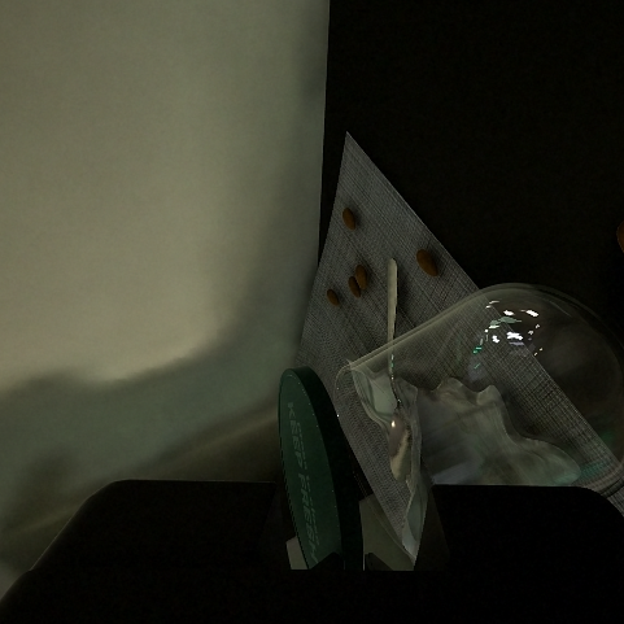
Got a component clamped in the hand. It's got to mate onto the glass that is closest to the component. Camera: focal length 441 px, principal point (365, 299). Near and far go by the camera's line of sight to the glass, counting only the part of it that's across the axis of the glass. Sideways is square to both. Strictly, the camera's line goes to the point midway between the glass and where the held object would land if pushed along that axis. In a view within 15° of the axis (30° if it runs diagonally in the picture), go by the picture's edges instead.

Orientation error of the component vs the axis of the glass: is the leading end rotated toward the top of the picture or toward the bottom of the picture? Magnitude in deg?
down, 10.8 degrees
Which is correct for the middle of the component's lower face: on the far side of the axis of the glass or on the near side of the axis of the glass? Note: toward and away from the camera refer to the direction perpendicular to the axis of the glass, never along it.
far side
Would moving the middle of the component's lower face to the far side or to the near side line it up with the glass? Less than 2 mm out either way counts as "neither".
near side
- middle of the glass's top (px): (379, 462)
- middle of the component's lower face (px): (320, 475)
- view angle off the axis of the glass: 70.1 degrees
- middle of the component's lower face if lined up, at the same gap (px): (345, 480)
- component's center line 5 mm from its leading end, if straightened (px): (308, 480)
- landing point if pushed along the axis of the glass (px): (349, 460)
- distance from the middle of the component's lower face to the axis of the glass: 31.5 mm
